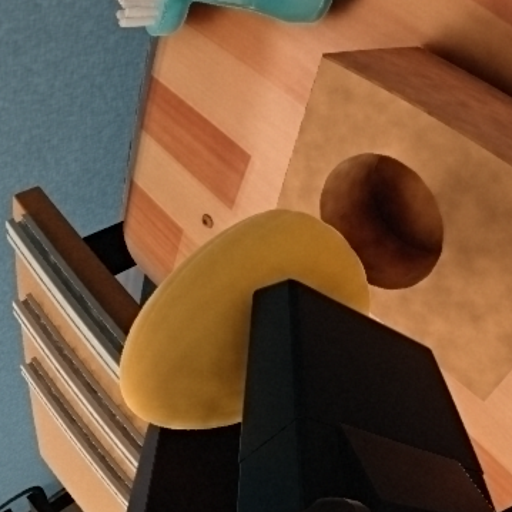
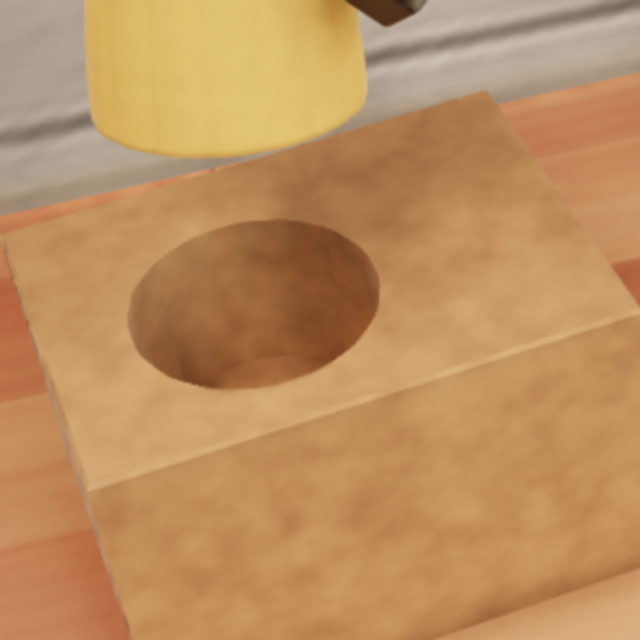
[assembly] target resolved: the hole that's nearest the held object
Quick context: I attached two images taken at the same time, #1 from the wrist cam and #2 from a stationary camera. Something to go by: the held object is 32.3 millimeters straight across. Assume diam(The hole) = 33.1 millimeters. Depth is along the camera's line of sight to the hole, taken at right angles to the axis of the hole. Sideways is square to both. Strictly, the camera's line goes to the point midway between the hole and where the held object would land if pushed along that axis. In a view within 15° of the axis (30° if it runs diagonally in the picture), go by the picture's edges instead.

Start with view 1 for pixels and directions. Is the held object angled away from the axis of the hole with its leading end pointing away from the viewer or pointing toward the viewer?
away
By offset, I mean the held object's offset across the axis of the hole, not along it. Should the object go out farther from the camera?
No
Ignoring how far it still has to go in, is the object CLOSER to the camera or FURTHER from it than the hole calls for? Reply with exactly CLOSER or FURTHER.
FURTHER
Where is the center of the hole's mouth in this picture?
[377, 223]
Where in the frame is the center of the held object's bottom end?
[291, 292]
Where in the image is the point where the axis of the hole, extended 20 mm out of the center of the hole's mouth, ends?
[327, 254]
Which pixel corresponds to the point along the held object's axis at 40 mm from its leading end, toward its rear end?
[147, 388]
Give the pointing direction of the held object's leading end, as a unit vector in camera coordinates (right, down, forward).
[0.47, -0.32, 0.82]
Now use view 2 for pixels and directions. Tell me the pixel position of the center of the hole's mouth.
[253, 300]
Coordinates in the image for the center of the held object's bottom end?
[230, 105]
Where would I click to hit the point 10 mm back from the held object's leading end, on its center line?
[221, 23]
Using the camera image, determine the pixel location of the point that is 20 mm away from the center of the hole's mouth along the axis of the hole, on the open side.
[228, 179]
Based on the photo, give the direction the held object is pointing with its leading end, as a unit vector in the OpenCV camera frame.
[0.07, 0.85, 0.53]
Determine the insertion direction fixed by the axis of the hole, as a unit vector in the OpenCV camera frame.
[0.11, 0.69, 0.71]
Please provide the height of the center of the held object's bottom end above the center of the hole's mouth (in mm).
32 mm
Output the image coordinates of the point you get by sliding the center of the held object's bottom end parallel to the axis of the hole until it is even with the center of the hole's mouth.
[270, 310]
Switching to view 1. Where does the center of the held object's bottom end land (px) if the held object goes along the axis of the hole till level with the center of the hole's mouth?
[378, 236]
